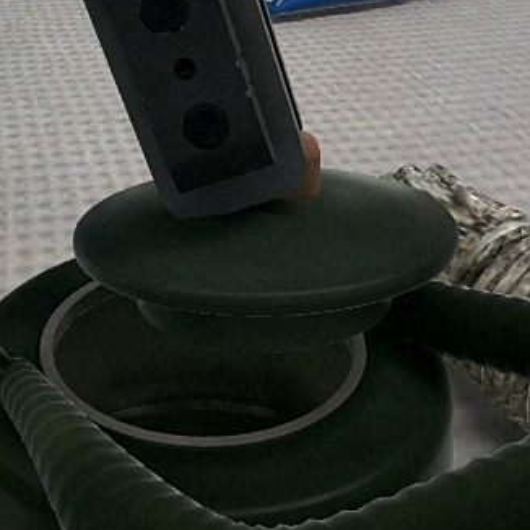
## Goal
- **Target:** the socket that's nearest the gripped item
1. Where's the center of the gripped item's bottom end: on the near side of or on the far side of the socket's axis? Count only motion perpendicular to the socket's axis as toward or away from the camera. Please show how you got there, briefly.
Leading end at (263, 294), socket at (202, 336)
Gap along the axis ≈ 10.2 mm
Pushed straight in, it lands at (260, 344)
Its miss has a component of 5.2 px to the near side
Scale that way ≈ 3.29 px/mm
Offset = 5.2 / 3.29 = 1.6 mm
Final answer: near side
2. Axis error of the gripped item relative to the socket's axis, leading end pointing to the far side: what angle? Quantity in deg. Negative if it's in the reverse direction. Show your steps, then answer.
Leading end at (263, 294)
10 mm back along its center line: (262, 238)
If it were straight, that would be at (266, 241)
The difference has a component of 3.8 px to the far side
At about 2.94 px/mm, that's 3.8 / 2.94 = 1.3 mm
Its top leans asin(1.3 / 10) = 7° that way, so its leading end points to the near side
Final answer: -7
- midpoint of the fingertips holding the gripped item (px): (228, 138)
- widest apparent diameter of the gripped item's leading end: 254 px
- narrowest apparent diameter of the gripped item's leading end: 105 px
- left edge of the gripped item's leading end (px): (138, 295)
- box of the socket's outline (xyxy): [53, 262, 354, 433]
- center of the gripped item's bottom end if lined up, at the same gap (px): (203, 287)
